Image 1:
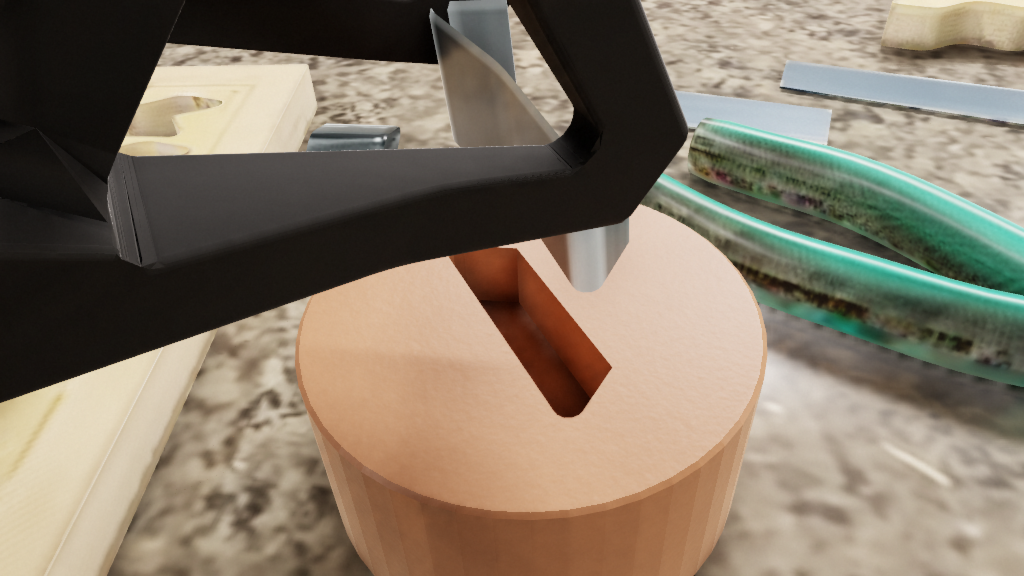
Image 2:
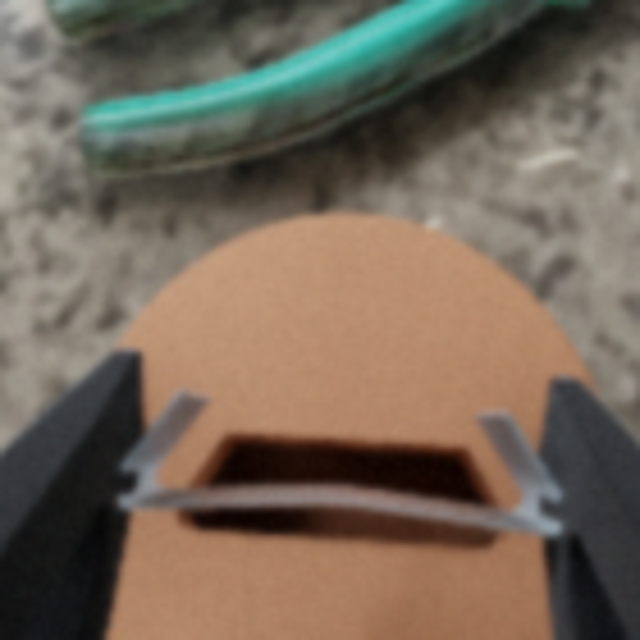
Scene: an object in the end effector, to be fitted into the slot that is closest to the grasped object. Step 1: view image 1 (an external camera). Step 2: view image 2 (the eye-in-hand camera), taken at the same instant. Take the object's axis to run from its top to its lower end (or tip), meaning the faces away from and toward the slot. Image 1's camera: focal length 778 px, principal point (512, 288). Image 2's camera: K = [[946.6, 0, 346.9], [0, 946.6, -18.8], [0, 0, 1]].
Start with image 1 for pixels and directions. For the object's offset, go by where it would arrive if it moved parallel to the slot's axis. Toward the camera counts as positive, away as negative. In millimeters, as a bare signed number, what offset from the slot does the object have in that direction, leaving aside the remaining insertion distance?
-1

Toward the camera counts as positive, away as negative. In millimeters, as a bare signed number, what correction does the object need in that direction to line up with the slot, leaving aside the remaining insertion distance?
1

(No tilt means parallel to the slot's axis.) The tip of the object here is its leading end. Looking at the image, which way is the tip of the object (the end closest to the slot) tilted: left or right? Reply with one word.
right

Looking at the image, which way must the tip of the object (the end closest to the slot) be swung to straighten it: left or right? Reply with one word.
left

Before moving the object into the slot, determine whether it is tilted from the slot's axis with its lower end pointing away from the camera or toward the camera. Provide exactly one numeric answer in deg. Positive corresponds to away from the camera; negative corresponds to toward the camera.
3.9

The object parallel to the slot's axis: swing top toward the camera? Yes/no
No
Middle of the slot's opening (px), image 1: (528, 314)
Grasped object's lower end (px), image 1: (539, 192)
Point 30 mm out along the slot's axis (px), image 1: (523, 170)
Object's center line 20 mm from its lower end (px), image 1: (526, 79)
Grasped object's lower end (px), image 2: (340, 454)
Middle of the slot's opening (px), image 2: (343, 488)
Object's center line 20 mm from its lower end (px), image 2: (340, 459)
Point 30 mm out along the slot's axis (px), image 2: (339, 475)
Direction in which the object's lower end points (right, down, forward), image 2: [-0.01, 0.43, 0.90]
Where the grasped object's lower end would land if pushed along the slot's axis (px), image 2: (343, 468)
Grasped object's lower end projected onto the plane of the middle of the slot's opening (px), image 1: (541, 308)
